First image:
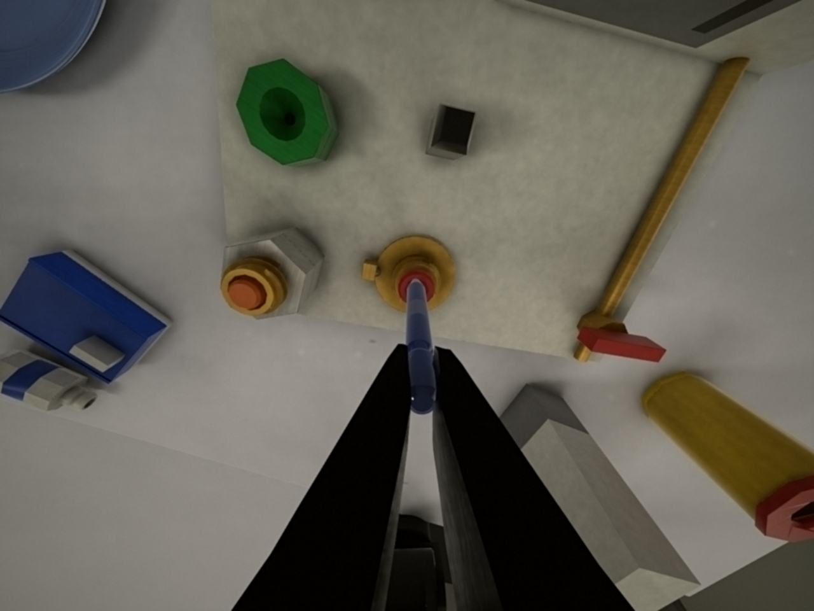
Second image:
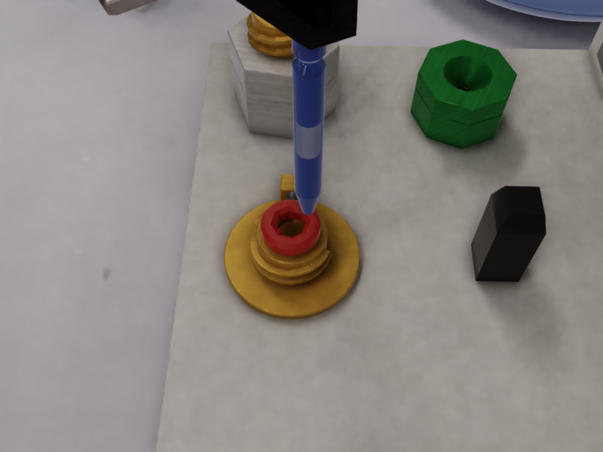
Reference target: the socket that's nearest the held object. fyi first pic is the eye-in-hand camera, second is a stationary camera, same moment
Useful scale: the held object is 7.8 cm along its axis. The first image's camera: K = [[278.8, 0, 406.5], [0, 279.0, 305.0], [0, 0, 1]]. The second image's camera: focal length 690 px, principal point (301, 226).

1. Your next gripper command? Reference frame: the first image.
Move the held object 5 mm away from the camera. Then slide it straight in.
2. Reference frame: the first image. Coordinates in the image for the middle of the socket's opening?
(416, 290)
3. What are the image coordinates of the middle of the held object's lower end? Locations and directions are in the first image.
(415, 282)
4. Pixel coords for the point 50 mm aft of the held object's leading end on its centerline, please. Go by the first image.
(418, 337)
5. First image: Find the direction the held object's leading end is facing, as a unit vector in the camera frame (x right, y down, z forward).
[0.01, -0.41, 0.91]
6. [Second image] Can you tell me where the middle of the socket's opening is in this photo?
(290, 222)
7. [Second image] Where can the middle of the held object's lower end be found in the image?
(307, 210)
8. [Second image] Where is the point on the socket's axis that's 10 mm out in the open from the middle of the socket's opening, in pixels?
(290, 203)
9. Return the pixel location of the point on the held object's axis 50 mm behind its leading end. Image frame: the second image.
(308, 88)
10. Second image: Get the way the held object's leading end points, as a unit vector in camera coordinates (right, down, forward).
[0.00, 0.56, 0.83]
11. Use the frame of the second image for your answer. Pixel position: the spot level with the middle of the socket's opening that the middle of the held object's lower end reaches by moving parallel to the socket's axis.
(307, 217)
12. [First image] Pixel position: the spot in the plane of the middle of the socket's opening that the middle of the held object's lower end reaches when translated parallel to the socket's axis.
(415, 279)
